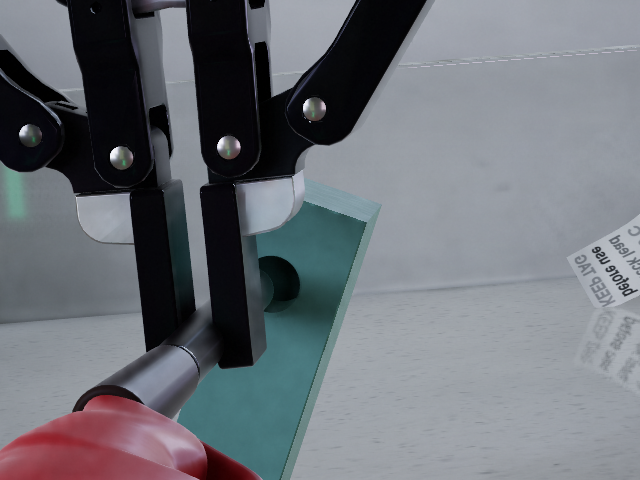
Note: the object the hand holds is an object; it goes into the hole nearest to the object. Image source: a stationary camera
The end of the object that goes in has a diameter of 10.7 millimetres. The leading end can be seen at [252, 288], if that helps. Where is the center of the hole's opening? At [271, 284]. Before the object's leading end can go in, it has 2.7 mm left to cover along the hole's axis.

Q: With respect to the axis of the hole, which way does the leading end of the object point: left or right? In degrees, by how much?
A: Left, 0.4°

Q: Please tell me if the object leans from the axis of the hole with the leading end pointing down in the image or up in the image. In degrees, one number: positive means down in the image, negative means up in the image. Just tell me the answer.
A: 0.3
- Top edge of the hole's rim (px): [271, 255]
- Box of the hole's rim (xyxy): [243, 255, 299, 312]
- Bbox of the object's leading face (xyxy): [230, 266, 274, 310]
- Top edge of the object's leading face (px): [252, 266]
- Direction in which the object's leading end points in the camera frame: [0.12, -0.13, 0.98]
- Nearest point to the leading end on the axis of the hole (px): [269, 286]
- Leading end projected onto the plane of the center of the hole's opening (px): [254, 286]
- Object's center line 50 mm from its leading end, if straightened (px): [215, 325]
